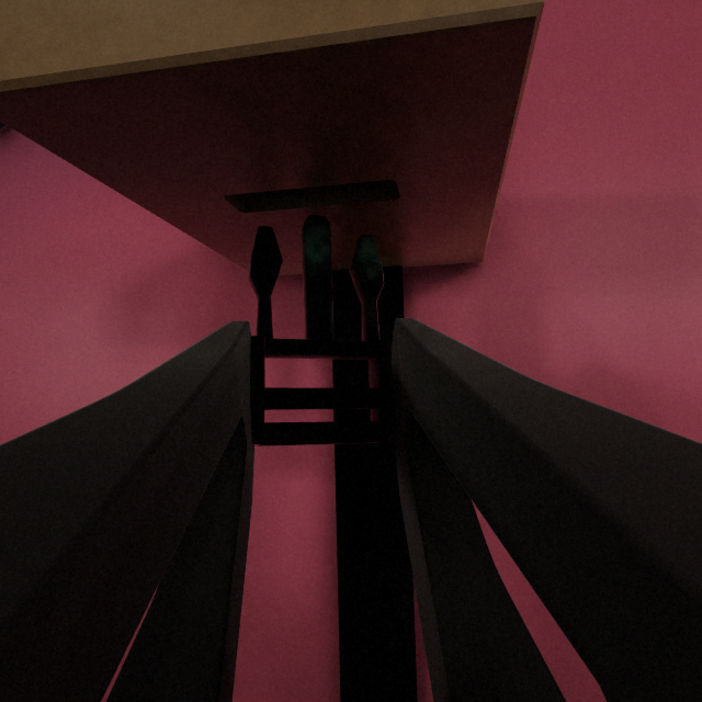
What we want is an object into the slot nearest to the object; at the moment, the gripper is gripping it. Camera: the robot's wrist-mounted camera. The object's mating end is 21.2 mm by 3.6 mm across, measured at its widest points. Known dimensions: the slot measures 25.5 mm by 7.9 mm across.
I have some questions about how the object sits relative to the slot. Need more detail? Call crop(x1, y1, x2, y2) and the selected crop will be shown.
crop(50, 130, 440, 520)
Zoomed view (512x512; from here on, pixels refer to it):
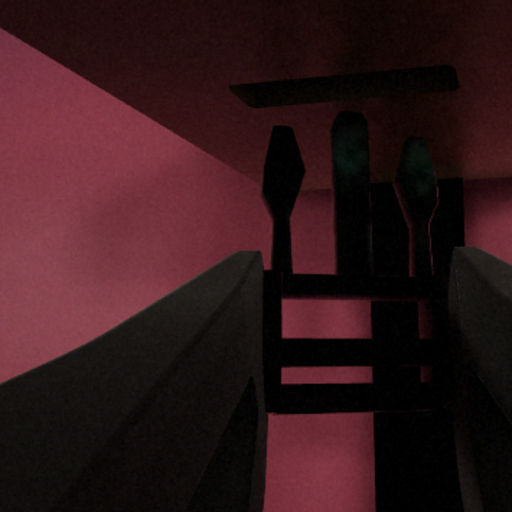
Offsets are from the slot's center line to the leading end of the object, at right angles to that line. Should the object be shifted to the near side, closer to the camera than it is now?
Yes
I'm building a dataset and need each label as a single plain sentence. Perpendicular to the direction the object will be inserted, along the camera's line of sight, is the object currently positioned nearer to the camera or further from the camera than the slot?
It is positioned further from the camera.
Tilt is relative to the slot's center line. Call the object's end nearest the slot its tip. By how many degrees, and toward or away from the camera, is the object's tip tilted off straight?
7 degrees, away from the camera.
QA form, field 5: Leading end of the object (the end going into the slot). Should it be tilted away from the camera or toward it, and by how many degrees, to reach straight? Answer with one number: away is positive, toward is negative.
-7°
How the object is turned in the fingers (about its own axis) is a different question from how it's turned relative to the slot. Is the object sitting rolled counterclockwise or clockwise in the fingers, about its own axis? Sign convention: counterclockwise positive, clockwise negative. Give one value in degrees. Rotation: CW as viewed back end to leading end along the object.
-12
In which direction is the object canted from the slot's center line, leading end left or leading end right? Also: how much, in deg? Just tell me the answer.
0°
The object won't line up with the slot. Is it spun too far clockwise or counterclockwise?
It's spun 26° too far clockwise.
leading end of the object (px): (349, 116)
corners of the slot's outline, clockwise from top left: (224, 85), (453, 63), (460, 90), (251, 108)
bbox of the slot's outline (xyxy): [224, 63, 460, 108]
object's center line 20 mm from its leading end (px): (353, 275)
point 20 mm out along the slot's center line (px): (348, 263)
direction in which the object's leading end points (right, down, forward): [-0.04, -0.98, 0.20]
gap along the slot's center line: 1.0 mm
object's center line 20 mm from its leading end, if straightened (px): (352, 278)
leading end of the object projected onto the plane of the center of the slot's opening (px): (349, 108)
